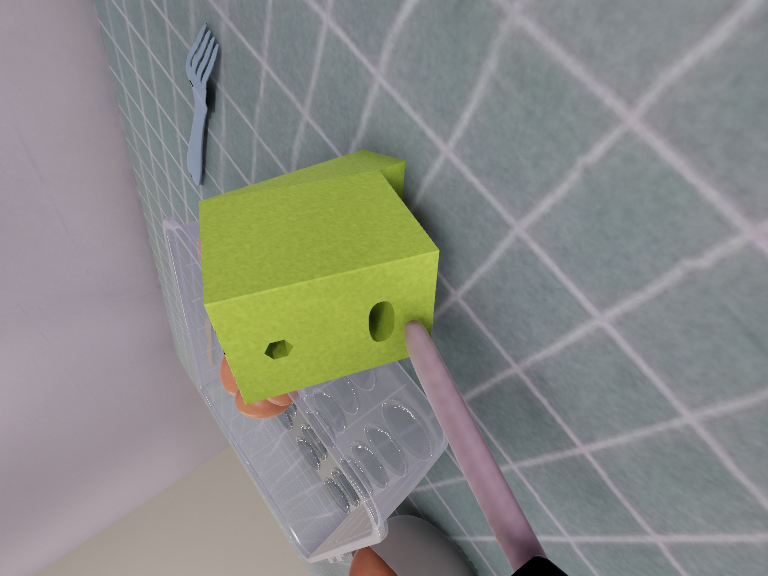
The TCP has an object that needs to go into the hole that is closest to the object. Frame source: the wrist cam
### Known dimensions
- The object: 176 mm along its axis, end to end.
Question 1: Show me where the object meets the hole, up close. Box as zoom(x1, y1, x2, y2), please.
zoom(320, 270, 520, 470)
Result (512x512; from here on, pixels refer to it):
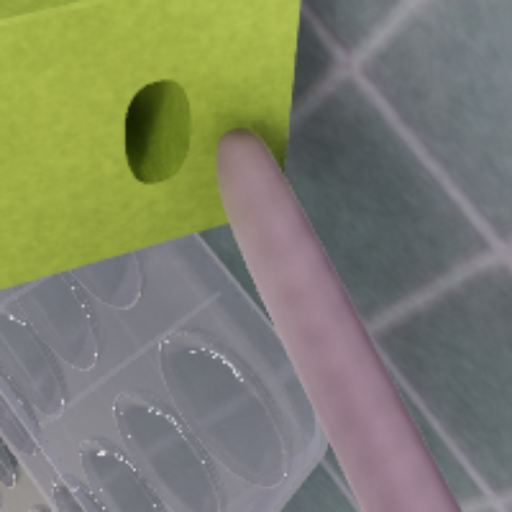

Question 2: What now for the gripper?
Tilt the object's tail end 4° away from the viewer, pivoting on its leading end. Move the object 7.4 mm to the left and 6.1 mm toward the viewer. Then guide it straight in.

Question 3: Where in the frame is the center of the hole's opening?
(158, 134)

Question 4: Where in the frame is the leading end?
(229, 145)

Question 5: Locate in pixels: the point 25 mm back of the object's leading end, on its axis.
(304, 294)

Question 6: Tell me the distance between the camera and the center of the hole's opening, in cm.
13.7 cm

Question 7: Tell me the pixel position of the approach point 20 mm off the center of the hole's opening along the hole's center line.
(216, 254)

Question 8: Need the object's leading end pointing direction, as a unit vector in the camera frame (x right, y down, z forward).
[-0.29, -0.60, 0.75]

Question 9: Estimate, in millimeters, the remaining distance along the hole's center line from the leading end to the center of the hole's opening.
2.0 mm

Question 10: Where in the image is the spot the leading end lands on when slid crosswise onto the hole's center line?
(163, 145)

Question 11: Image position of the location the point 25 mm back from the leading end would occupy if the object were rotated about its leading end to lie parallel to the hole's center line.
(312, 298)

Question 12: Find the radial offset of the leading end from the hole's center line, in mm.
9.6
